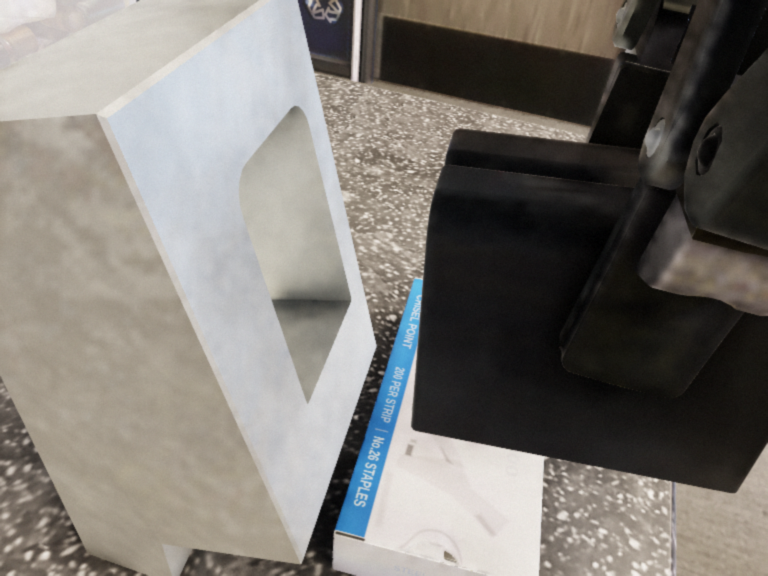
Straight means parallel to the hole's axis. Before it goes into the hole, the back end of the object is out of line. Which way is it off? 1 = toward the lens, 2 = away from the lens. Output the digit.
2
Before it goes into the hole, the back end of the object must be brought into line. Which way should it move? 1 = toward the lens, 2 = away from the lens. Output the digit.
1
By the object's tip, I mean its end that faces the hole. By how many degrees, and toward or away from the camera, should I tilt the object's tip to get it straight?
6 degrees, away from the camera.
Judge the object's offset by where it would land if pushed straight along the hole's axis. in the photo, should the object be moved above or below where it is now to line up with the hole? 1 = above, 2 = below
1
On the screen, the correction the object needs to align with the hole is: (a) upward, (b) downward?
(a) upward
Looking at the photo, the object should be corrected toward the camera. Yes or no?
Yes
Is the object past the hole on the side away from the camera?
Yes
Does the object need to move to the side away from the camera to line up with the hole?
No
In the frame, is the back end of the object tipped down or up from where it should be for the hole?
down
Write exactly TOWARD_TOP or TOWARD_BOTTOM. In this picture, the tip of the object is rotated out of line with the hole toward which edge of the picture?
TOWARD_TOP
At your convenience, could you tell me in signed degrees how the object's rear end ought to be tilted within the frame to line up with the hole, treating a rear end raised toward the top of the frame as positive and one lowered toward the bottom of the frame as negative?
+8°
